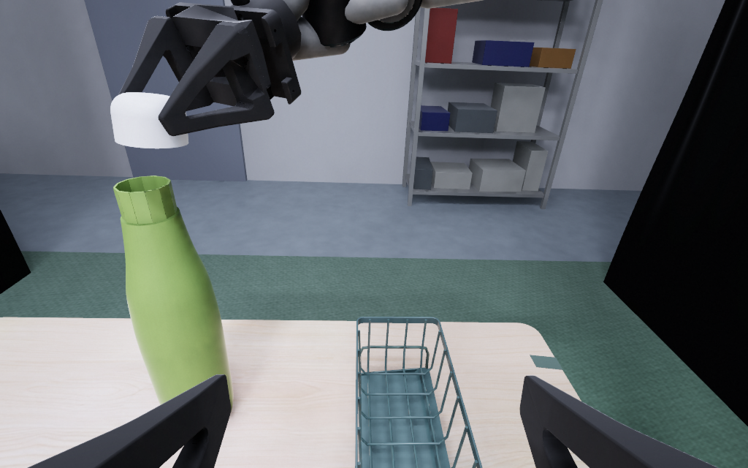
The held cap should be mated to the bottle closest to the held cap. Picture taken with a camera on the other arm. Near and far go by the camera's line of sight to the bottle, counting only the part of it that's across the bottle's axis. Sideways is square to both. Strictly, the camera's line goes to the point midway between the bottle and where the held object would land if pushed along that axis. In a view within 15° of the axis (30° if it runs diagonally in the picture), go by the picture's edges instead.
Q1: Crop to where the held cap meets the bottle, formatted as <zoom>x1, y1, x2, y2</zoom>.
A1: <zoom>100, 70, 260, 230</zoom>
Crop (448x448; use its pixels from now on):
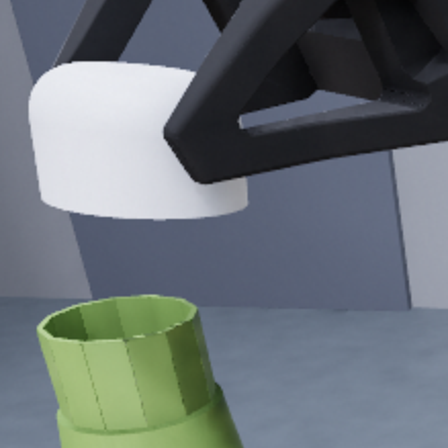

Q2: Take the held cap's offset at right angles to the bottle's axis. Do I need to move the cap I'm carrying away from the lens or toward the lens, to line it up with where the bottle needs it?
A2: I need to move it away from the lens.

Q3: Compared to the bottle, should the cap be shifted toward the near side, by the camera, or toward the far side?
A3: Toward the far side, 20.1 mm.

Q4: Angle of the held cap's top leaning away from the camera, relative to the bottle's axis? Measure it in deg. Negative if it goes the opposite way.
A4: 1

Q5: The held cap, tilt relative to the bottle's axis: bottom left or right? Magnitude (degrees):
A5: 6 degrees left

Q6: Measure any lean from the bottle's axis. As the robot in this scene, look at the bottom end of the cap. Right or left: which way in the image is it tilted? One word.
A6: left

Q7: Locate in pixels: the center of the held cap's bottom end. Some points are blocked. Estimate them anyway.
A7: [149, 200]

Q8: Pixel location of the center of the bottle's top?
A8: [119, 317]

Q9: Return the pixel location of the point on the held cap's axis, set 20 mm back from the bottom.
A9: [139, 115]

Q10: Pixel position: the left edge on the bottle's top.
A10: [35, 328]

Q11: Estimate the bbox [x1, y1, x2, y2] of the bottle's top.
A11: [37, 295, 196, 343]

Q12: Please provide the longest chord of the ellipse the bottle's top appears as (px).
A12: 161

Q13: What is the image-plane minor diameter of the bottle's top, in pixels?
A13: 43

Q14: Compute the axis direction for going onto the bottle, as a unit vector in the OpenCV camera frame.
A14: [-0.04, 0.89, 0.46]

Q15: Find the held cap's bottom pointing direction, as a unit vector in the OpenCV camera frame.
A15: [-0.12, 0.91, 0.39]

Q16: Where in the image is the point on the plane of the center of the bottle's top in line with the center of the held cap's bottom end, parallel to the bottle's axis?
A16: [181, 334]
